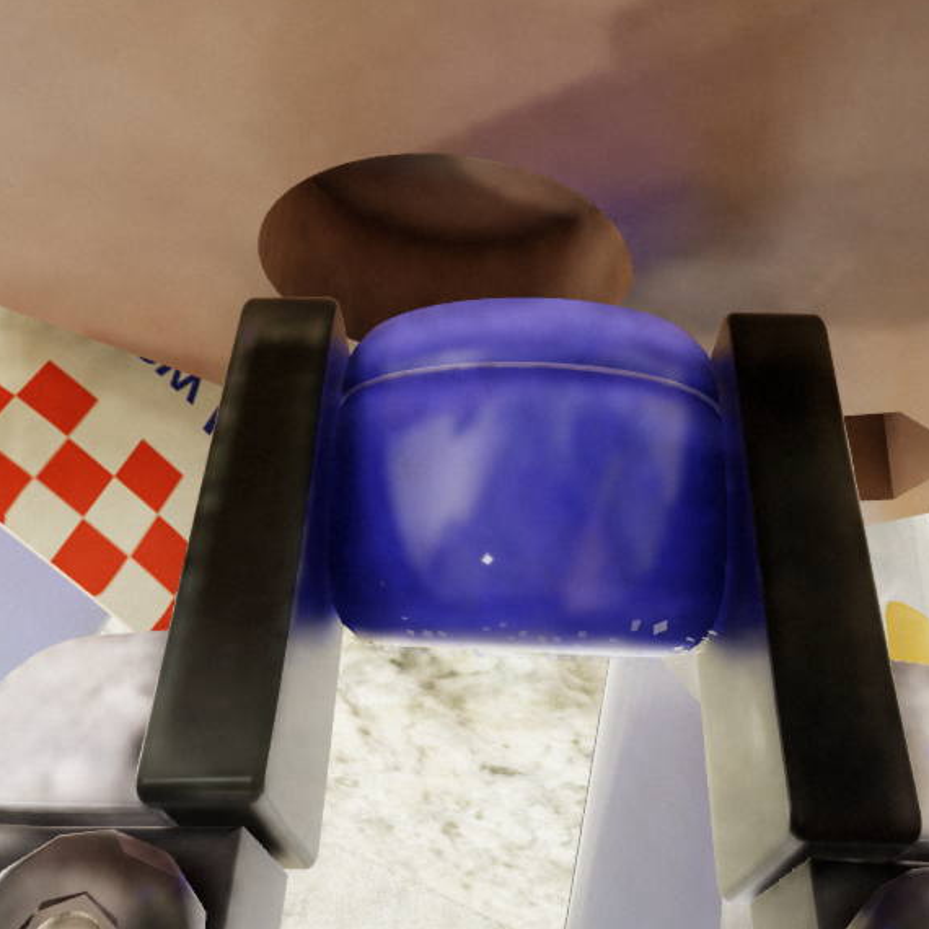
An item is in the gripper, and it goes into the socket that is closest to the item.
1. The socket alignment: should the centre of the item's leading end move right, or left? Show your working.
Leading end at (529, 356), socket at (445, 274)
Gap along the axis ≈ 8.5 mm
Pushed straight in, it lands at (533, 268)
Its miss has a component of 86.7 px right
Scale that way ≈ 11.65 px/mm
Offset = 86.7 / 11.65 = 7.4 mm
Final answer: left

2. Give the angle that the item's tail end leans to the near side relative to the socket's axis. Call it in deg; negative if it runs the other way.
-10

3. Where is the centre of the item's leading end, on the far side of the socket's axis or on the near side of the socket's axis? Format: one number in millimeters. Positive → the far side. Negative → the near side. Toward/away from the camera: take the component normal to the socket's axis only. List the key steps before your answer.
Leading end at (529, 356), socket at (445, 274)
Gap along the axis ≈ 8.5 mm
Pushed straight in, it lands at (533, 268)
Its miss has a component of 12.6 px to the near side
Scale that way ≈ 6.32 px/mm
Offset = 12.6 / 6.32 = 2.0 mm
Final answer: -2.0
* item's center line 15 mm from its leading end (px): (523, 541)
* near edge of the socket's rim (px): (445, 153)
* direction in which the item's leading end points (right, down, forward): [0.04, -0.97, 0.25]
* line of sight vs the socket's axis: 58 degrees
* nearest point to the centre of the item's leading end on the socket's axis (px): (438, 361)
